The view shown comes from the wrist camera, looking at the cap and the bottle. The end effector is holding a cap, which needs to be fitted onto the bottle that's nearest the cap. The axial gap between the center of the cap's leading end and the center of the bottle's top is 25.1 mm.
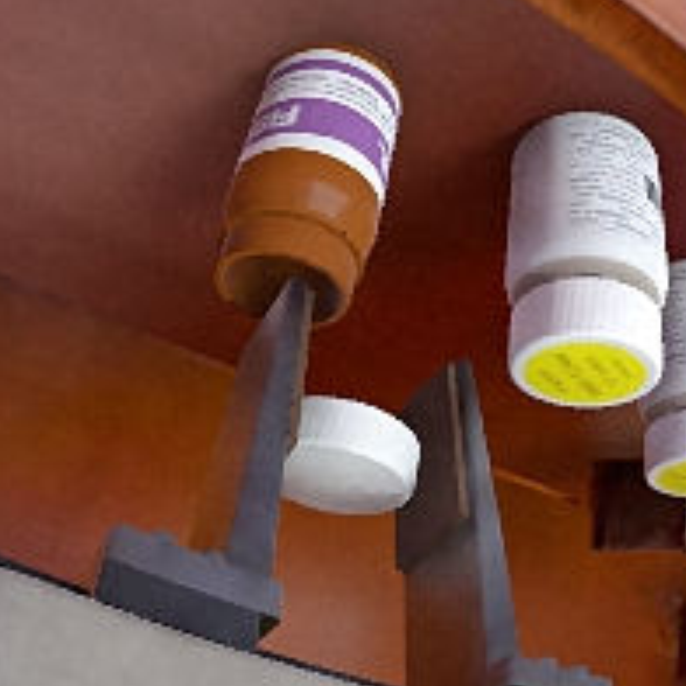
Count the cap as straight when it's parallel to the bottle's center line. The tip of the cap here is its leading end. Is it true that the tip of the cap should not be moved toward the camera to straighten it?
No
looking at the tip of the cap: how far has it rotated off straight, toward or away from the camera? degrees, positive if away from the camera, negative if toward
+5.7°
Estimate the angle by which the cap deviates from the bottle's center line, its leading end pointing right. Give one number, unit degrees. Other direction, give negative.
1.2
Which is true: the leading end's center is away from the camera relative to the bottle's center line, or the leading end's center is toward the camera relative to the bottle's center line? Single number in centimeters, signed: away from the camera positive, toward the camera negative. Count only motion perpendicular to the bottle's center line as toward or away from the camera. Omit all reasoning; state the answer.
1.70
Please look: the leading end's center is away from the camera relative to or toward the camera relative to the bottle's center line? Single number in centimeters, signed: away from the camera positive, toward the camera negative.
1.70
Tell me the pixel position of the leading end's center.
[339, 440]
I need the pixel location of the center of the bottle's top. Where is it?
[281, 291]
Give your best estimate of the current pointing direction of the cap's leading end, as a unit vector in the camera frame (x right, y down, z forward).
[0.18, -0.81, 0.56]
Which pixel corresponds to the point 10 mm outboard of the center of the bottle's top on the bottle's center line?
[271, 329]
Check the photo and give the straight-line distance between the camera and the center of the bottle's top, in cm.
17.4 cm
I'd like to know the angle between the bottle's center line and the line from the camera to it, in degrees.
58.2 degrees
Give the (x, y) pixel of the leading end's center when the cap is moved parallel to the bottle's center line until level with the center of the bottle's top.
[357, 346]
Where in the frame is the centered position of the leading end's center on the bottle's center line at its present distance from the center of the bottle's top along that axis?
[255, 390]
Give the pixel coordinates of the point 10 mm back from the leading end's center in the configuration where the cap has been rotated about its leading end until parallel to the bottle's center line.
[332, 480]
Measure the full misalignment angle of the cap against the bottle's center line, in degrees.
5.8 degrees
